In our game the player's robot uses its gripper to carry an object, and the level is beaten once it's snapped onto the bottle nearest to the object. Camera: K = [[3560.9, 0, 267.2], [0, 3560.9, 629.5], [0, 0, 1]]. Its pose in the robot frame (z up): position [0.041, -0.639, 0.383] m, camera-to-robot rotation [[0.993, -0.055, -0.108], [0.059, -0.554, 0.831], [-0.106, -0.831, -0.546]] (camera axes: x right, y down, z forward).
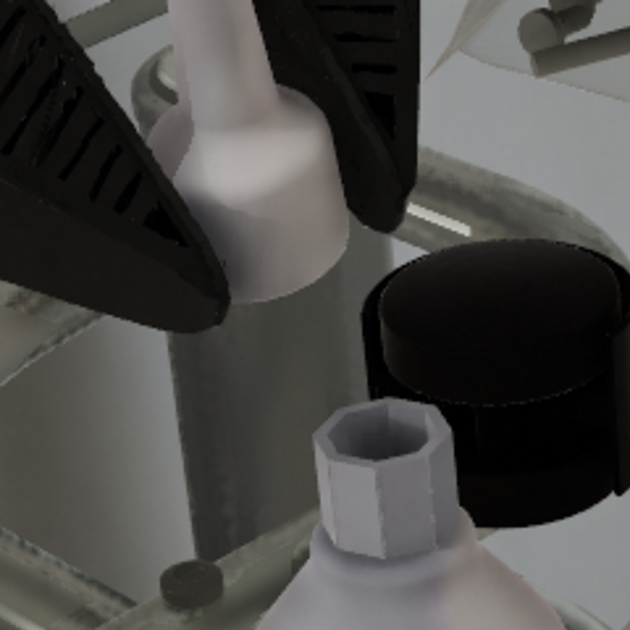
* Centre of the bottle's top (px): (381, 432)
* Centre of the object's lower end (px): (256, 248)
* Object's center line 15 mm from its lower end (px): (233, 128)
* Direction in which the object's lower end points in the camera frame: [0.15, 0.72, 0.68]
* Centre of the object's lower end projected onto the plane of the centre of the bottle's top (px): (281, 457)
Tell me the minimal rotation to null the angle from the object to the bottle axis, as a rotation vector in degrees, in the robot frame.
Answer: [-10, 2, 0]
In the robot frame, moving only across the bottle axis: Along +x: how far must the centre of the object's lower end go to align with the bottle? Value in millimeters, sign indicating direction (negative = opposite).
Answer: +10
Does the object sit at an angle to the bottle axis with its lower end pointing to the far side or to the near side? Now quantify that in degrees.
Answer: 10 degrees to the far side
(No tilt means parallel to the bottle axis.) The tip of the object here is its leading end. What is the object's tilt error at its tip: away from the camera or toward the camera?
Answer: The tip is off by 10° away from the camera.
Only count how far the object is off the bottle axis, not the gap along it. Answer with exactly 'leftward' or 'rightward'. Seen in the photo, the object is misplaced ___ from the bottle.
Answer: leftward
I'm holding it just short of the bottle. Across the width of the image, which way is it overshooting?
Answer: To the left.
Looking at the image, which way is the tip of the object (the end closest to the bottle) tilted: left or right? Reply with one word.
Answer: right
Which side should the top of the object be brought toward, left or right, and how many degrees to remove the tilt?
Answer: Right, 3°
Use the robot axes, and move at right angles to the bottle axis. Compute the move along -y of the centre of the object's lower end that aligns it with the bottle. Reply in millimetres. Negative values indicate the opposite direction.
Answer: -4
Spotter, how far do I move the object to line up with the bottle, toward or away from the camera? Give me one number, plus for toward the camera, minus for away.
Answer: -3 mm
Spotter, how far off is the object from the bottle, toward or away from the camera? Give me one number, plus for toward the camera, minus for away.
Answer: +3 mm
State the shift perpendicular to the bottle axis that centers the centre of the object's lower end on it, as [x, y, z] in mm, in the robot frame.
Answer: [10.5, 4.0, 0.0]
